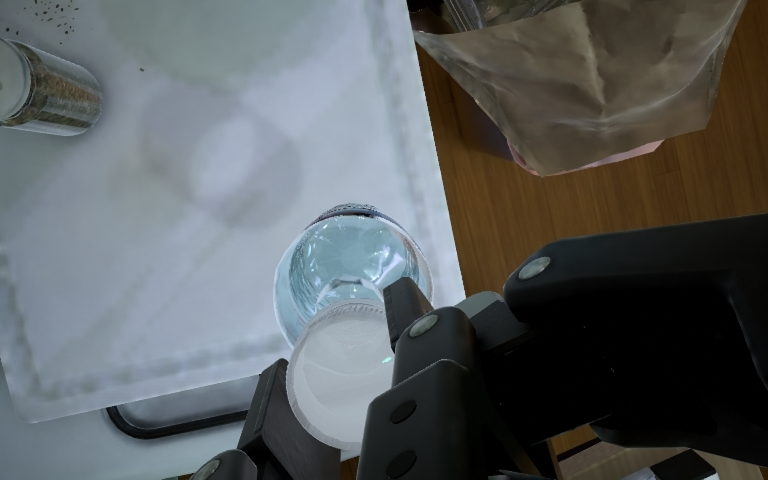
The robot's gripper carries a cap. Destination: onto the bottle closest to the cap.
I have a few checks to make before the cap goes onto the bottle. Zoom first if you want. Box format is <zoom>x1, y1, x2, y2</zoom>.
<zoom>260, 200, 520, 460</zoom>
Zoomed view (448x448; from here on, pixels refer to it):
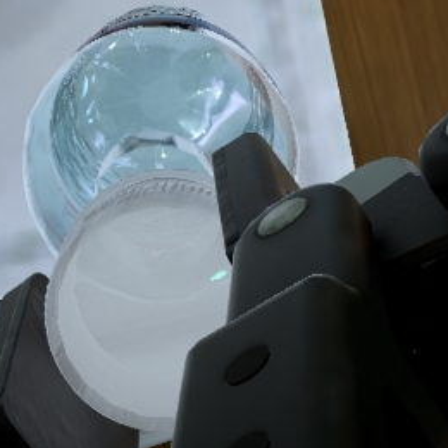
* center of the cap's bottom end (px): (171, 282)
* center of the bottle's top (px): (156, 208)
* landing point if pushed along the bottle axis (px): (171, 173)
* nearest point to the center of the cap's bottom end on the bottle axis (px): (148, 335)
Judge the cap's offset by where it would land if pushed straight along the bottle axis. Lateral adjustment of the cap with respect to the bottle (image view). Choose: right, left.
Left
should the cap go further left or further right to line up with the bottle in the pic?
further left
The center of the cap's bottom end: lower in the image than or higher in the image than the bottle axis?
higher
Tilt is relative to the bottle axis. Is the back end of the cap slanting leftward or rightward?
It slants leftward.
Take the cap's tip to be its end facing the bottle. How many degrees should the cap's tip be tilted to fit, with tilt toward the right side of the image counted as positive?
-3°
